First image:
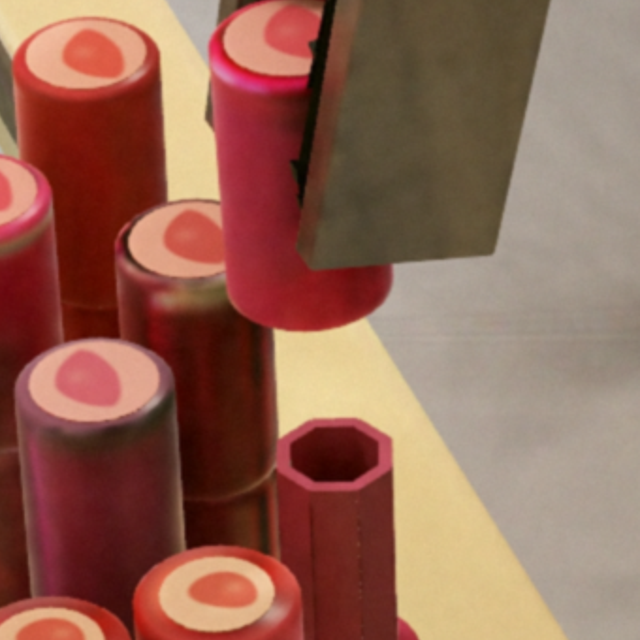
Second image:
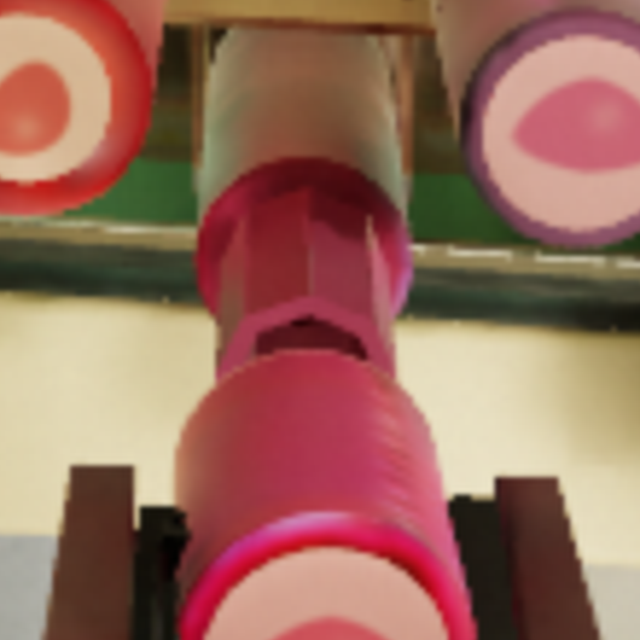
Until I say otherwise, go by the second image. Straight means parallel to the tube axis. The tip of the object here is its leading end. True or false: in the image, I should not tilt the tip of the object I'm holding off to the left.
True
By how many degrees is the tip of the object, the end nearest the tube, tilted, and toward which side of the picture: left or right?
1.7° to the left
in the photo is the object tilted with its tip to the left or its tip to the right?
left
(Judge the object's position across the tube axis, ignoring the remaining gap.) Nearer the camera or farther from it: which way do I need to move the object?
Farther from it.
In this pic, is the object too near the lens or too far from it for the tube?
Too near
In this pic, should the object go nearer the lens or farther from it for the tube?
Farther
